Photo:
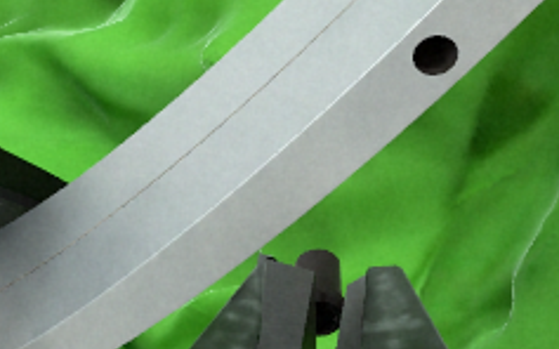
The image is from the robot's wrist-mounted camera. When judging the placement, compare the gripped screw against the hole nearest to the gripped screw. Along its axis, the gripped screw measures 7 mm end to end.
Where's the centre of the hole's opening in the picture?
(435, 55)

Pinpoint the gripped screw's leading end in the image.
(317, 266)

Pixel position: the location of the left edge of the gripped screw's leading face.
(294, 270)

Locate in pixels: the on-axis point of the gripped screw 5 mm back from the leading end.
(318, 303)

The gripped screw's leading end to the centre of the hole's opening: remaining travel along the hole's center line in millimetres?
16.7 mm

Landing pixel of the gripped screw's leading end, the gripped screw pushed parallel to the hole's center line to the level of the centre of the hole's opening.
(305, 159)

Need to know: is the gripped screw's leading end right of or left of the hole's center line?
Left

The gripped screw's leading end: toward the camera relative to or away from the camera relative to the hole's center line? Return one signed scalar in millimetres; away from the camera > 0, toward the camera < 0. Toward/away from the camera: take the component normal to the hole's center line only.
9.1

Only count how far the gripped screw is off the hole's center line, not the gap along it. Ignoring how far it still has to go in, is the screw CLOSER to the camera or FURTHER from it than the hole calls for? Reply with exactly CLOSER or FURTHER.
FURTHER

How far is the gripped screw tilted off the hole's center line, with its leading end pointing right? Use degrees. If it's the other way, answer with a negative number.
3
